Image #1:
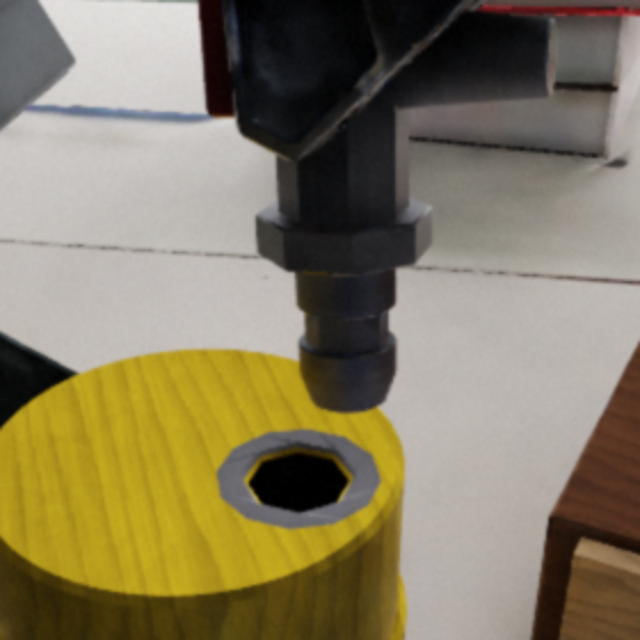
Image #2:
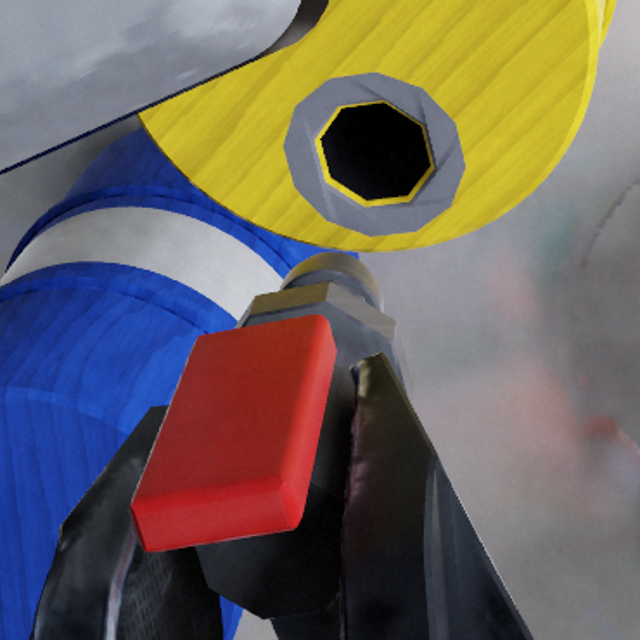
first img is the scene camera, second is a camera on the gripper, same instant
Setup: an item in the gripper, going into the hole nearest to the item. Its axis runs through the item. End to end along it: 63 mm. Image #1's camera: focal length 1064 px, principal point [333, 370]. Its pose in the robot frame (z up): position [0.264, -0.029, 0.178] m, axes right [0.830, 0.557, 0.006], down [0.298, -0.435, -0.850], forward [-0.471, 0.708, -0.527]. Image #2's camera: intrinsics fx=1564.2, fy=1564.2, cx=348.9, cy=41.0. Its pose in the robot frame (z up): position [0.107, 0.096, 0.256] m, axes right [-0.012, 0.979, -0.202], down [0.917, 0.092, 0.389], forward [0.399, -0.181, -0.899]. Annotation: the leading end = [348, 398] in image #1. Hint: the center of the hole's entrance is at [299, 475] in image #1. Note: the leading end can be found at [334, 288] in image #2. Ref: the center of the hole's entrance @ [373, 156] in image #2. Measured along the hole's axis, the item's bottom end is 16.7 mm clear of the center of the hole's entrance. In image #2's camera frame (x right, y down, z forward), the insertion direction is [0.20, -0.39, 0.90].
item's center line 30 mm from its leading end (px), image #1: [342, 157]
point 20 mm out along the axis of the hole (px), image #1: [297, 350]
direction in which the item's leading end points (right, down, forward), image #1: [0.03, 0.92, 0.39]
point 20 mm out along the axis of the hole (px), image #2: [340, 238]
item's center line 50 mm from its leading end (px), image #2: [274, 547]
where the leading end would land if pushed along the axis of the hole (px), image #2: [362, 217]
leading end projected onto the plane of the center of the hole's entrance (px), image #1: [347, 503]
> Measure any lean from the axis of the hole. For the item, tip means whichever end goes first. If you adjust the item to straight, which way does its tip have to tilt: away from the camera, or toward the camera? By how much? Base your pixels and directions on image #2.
Toward the camera, 8 degrees
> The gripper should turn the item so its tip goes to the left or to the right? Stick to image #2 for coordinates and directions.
So the tip goes to the right.
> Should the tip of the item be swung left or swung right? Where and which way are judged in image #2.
It should be swung right.
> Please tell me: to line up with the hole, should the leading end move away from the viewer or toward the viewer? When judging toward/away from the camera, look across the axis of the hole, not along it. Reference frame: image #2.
toward
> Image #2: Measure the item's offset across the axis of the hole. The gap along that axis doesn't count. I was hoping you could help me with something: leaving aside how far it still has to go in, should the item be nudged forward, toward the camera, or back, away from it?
forward
